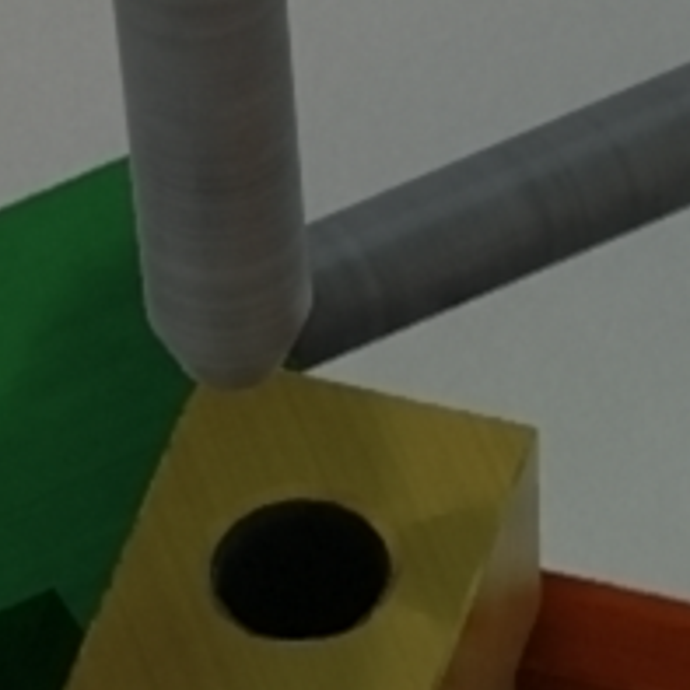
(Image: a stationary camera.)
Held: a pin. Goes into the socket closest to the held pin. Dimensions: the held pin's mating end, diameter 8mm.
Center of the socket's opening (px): (299, 564)
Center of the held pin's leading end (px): (233, 354)
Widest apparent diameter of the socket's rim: 175 px
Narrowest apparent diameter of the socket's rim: 137 px
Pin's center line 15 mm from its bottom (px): (213, 148)
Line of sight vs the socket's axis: 38°
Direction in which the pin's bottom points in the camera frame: [0.06, 0.56, 0.82]
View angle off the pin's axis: 40°
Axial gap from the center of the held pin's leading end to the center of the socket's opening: 14.8 mm
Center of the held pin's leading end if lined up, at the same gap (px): (291, 378)
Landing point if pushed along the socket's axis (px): (243, 540)
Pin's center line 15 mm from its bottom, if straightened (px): (223, 150)
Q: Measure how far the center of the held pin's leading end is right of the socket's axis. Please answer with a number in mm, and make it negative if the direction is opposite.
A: -2.8
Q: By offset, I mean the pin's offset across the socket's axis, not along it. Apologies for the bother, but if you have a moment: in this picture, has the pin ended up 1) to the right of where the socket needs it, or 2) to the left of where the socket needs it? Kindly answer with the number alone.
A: 2
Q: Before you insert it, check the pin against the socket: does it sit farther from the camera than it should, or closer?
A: Farther
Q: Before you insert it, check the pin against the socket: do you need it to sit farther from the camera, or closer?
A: Closer
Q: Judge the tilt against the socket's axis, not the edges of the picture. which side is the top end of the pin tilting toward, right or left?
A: left
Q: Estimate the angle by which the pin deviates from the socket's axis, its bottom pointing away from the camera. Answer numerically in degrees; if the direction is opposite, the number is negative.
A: -1
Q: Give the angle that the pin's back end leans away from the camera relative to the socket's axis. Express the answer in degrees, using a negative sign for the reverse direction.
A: 1
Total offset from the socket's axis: 3.3 mm
